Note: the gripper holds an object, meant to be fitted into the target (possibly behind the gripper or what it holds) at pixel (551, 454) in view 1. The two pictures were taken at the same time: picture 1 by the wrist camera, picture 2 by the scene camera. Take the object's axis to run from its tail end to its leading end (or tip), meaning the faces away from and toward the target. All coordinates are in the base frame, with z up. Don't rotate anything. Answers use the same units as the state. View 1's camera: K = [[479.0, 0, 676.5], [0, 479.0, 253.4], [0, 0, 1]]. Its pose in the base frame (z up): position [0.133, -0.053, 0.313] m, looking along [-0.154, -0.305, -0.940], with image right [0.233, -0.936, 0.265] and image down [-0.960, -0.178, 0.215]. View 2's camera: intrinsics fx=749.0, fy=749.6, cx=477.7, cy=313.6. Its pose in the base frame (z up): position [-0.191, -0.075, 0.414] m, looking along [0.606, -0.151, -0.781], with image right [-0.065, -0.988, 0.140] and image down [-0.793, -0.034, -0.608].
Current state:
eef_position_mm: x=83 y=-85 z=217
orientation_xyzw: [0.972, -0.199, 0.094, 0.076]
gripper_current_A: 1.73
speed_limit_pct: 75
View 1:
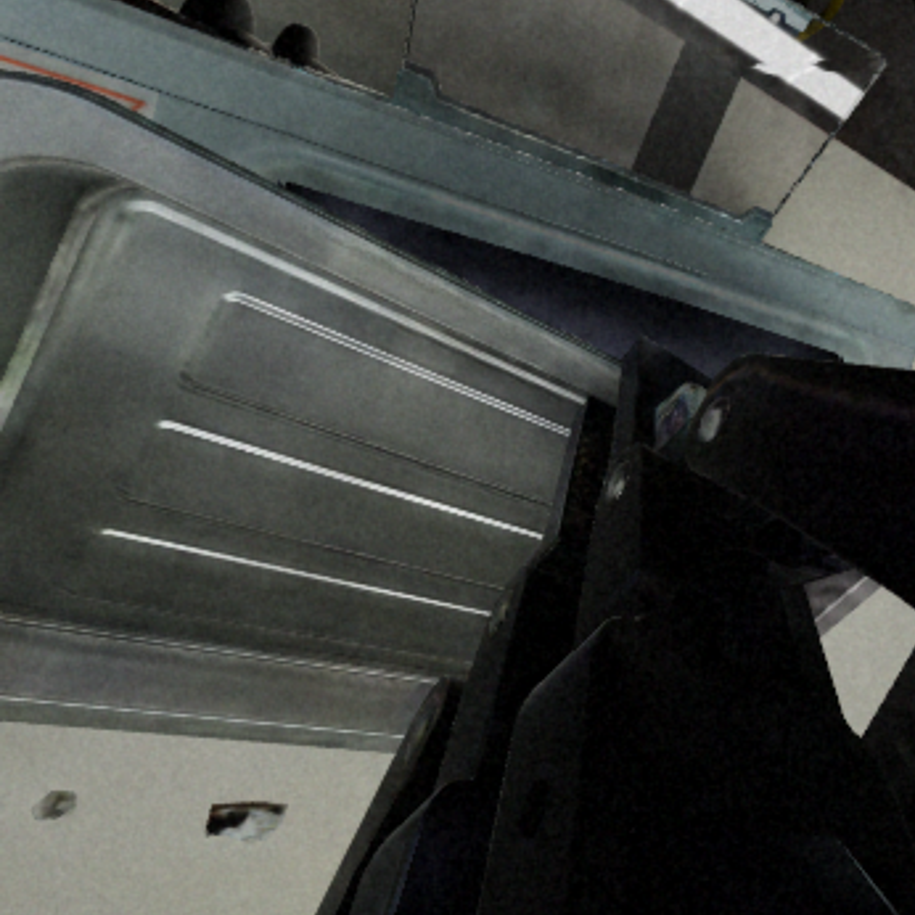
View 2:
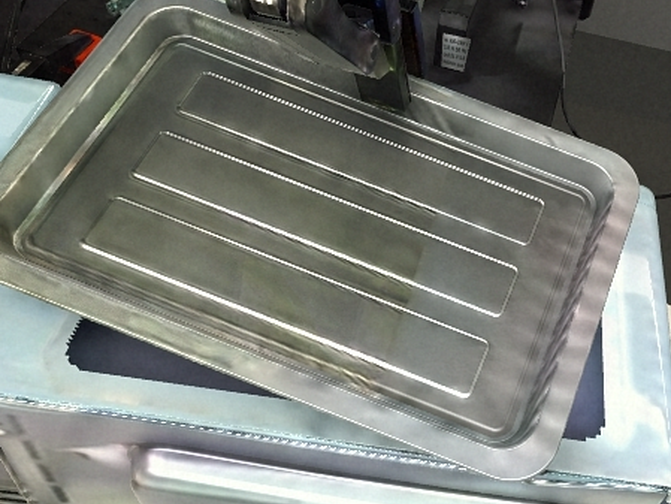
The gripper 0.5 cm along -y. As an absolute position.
x=83 y=-90 z=217
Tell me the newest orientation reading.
[0.972, -0.199, 0.094, 0.076]
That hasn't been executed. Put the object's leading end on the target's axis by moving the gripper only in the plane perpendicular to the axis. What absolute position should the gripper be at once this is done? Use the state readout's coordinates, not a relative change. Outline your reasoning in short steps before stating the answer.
Now at x=83 y=-85 z=217
Move by x=3 y=-17 z=0
x: 83 + 3 = 86
y: -85 - 17 = -102
z: 217 + 0 = 217
=> x=86 y=-102 z=217
